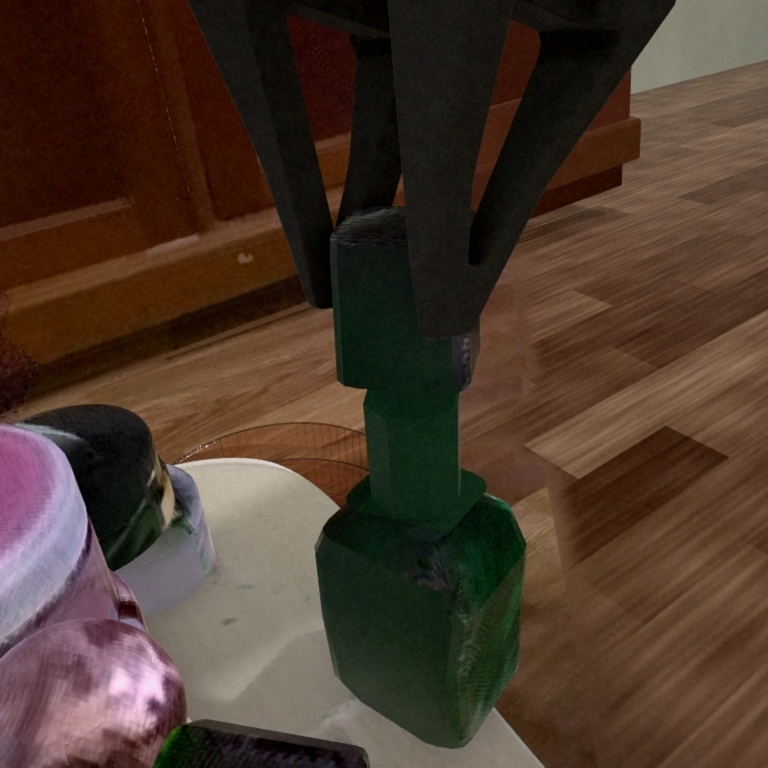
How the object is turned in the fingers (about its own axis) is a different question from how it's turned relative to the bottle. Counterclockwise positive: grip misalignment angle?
+27°
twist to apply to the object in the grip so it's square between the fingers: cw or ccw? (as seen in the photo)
cw
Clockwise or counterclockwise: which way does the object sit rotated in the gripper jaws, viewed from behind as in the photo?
Counterclockwise
